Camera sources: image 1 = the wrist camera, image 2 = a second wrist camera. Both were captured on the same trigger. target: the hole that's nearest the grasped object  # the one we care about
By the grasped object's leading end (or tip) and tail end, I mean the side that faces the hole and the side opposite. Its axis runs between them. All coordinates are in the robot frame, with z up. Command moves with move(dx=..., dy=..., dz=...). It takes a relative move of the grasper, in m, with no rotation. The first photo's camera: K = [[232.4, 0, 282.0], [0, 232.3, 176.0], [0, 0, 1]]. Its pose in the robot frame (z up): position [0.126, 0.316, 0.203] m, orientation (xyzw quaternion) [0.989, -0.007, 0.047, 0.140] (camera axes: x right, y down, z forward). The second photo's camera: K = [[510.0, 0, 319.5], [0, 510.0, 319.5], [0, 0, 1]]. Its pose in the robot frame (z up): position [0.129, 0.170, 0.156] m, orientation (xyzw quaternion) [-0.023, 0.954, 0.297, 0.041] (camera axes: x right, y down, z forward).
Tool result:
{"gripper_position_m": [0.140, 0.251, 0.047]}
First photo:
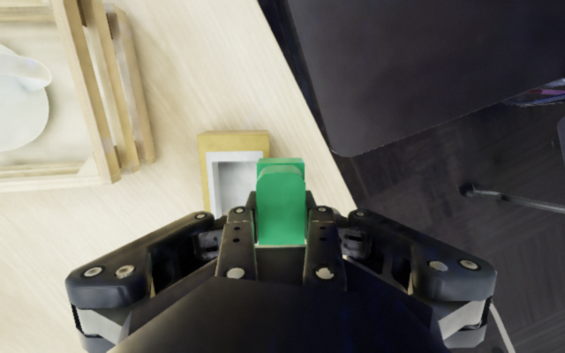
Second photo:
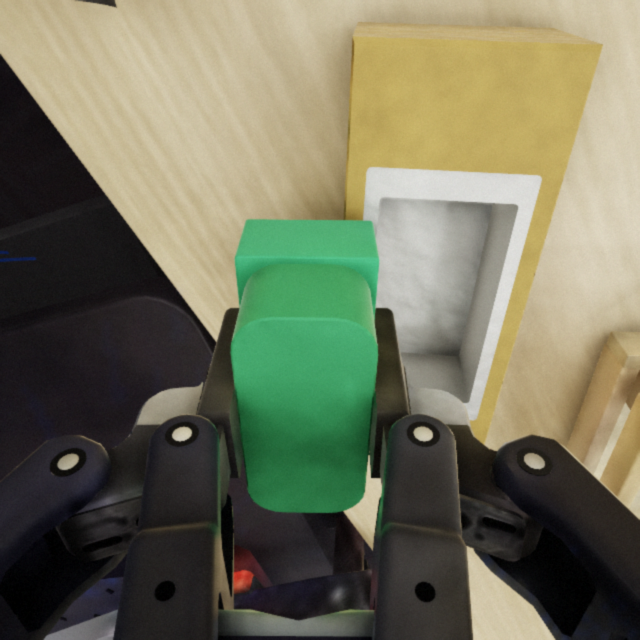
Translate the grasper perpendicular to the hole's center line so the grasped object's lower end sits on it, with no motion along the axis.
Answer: move(dx=-0.033, dy=-0.004, dz=0.000)
